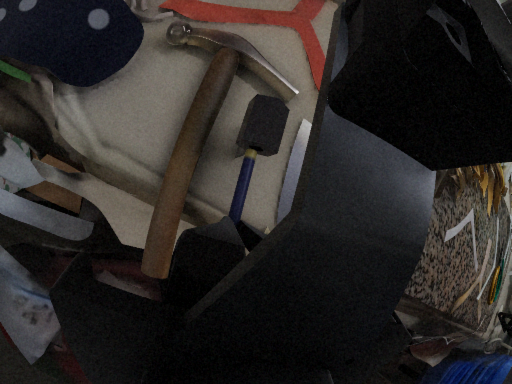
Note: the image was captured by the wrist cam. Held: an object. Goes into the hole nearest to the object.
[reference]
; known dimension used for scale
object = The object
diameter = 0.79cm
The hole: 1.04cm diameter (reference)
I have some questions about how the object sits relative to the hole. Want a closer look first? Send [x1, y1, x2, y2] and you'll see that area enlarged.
[190, 110, 290, 210]
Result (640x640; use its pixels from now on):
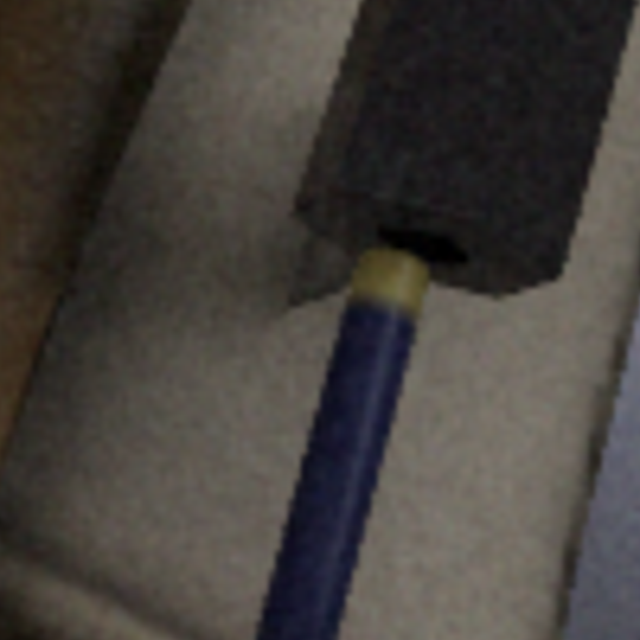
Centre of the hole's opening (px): [422, 246]
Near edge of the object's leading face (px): [400, 245]
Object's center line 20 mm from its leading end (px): [349, 434]
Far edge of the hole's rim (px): [418, 259]
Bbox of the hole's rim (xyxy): [376, 227, 468, 265]
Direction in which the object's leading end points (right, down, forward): [0.23, -0.94, 0.25]
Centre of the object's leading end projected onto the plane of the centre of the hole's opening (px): [404, 233]
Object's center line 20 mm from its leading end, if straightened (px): [342, 438]
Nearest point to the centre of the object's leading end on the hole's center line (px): [414, 273]

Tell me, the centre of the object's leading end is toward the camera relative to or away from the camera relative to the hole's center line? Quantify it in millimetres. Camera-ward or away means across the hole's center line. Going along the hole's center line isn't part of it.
Can't tell exactly from this view: probably between 7.0 mm toward and 4.0 mm away. I'd look again from closer, or from another side.

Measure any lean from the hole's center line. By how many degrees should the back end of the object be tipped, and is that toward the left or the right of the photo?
2°, toward the left.
